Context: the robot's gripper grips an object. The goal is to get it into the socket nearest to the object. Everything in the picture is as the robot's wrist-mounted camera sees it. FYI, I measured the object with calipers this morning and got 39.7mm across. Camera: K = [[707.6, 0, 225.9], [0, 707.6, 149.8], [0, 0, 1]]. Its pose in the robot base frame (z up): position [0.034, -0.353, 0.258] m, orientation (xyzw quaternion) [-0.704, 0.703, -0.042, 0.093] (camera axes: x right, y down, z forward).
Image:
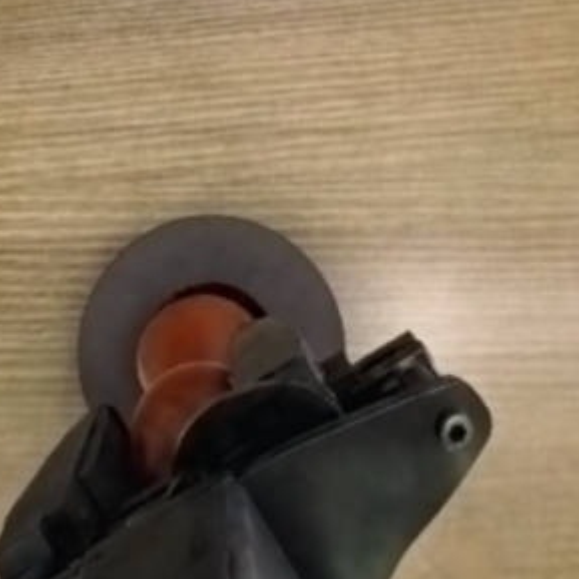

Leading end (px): (203, 358)
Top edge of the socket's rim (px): (210, 282)
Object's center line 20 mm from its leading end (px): (202, 381)
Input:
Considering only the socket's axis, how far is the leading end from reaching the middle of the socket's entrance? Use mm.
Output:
Can't tell exactly when looking along the axis: roughly 5 to 29 mm. A look from the side would settle it.
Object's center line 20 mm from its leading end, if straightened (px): (195, 366)
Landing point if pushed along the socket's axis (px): (207, 355)
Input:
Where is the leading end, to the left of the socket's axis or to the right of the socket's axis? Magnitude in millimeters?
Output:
0.9 mm left
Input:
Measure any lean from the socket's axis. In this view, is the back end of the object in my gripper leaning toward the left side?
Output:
No
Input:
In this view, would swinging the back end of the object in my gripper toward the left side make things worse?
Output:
No
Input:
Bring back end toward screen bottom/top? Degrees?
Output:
Toward screen top, 12°
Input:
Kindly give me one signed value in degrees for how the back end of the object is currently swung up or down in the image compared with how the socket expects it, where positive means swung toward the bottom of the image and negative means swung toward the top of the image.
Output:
+12°
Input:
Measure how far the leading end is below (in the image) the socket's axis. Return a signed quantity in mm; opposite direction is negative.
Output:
1.8
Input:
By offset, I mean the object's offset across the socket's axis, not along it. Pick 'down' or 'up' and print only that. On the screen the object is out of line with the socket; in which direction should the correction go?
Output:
up
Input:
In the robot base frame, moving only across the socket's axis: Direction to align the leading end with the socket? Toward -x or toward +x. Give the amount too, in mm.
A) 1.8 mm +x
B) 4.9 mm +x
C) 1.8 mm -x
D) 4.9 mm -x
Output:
A
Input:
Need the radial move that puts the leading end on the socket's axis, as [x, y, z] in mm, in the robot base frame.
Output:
[1.8, -0.8, 0.0]
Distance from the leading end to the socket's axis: 2.0 mm
